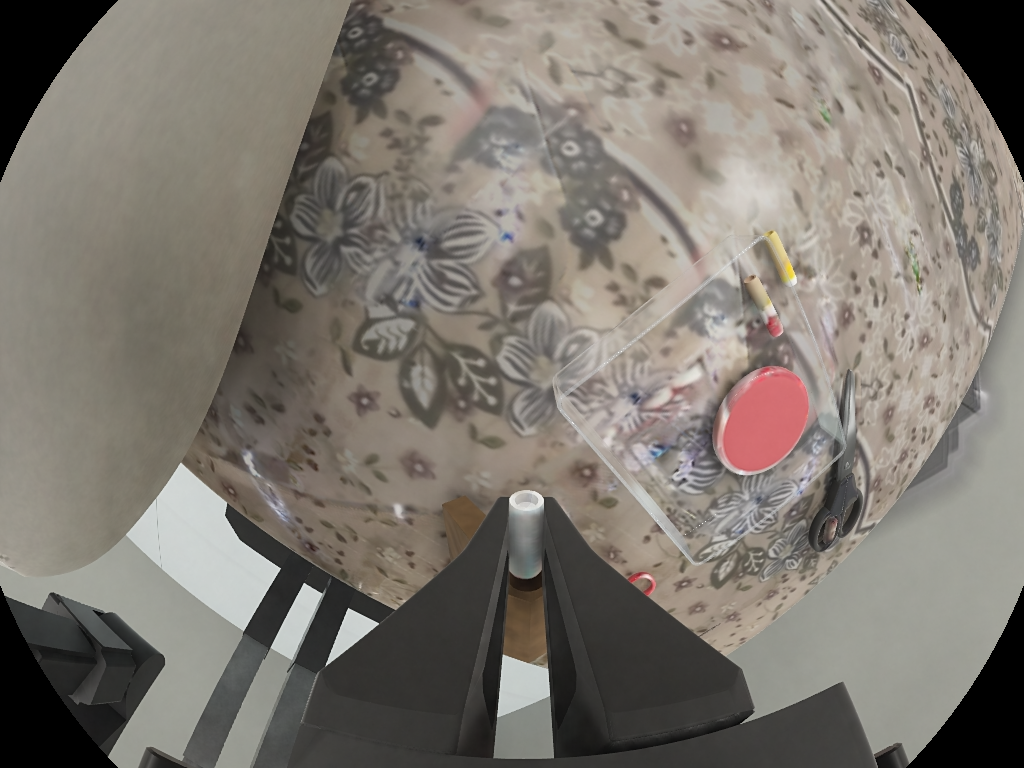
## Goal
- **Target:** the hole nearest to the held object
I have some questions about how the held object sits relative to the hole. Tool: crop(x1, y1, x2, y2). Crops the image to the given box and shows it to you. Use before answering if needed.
crop(450, 480, 590, 620)
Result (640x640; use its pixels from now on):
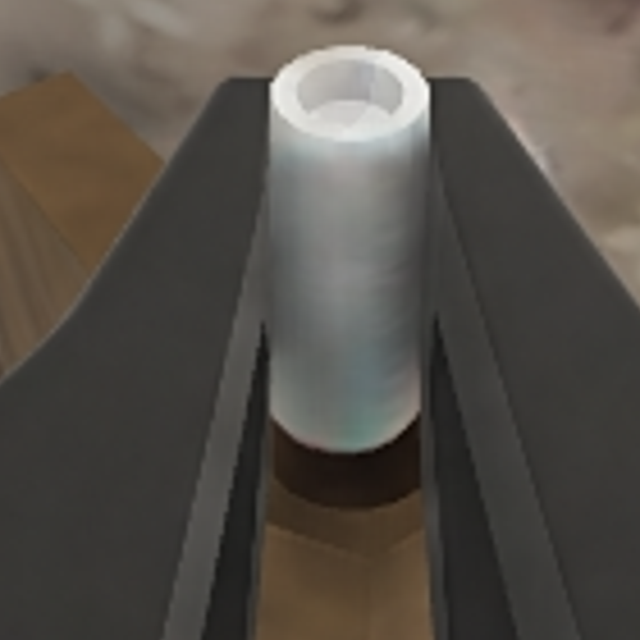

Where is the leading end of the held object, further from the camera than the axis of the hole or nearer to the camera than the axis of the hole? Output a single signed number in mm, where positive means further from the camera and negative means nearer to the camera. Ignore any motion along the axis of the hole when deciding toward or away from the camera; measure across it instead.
2.0

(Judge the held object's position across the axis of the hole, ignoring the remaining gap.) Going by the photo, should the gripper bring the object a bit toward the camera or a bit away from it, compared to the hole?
A bit toward the camera, 2.0 mm.
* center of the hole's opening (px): [352, 442]
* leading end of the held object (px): [343, 404]
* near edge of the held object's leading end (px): [342, 463]
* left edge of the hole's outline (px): [261, 440]
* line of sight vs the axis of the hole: 40.0°
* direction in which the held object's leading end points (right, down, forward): [0.01, 0.94, 0.35]
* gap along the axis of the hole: 1.7 mm
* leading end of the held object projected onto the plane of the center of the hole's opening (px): [343, 420]
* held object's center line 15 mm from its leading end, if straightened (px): [345, 252]
